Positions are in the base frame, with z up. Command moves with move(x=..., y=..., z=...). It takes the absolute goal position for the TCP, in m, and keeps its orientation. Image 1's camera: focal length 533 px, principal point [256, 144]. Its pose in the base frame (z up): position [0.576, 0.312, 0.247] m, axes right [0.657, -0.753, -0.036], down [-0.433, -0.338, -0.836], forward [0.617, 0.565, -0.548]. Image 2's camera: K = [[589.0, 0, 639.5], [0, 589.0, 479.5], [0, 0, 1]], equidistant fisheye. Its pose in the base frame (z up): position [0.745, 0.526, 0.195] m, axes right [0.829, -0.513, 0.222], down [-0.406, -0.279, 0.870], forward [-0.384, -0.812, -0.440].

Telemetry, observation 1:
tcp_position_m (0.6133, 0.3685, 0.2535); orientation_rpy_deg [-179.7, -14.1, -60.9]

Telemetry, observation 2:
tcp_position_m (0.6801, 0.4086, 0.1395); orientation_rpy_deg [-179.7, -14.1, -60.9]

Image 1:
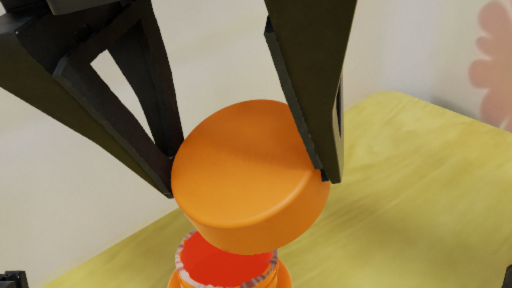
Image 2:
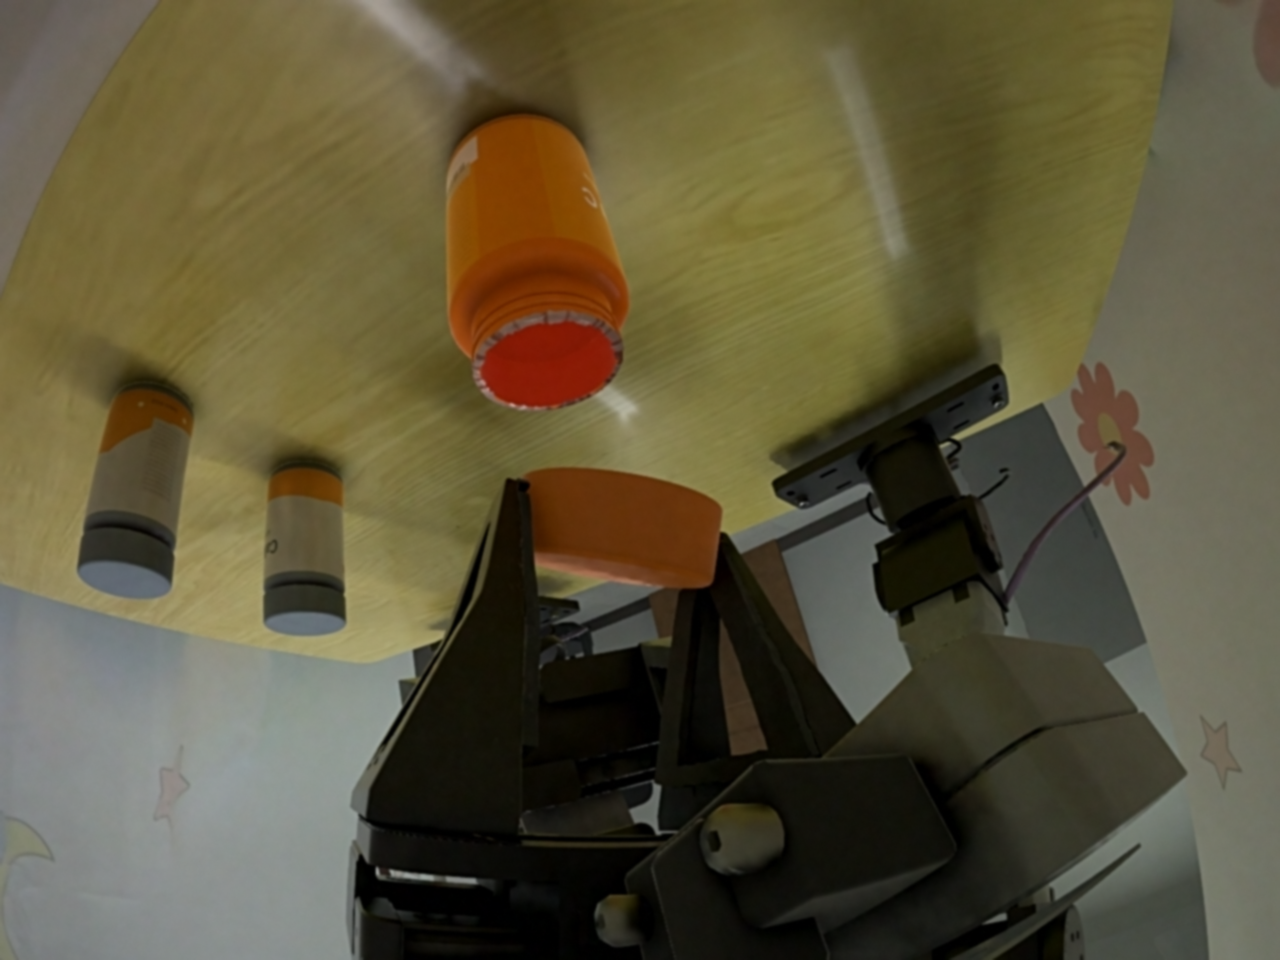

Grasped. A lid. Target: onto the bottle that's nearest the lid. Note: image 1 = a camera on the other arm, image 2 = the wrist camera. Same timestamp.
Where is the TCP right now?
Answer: (0.6801, 0.4086, 0.1395)
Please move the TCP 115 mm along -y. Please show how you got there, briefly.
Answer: Now at (0.6801, 0.4086, 0.1395)
Move by (0.0000, -0.1150, 0.0000)
x: 0.6801 + 0.0000 = 0.6801
y: 0.4086 - 0.1150 = 0.2936
z: 0.1395 + 0.0000 = 0.1395
Answer: move(x=0.6801, y=0.2936, z=0.1395)
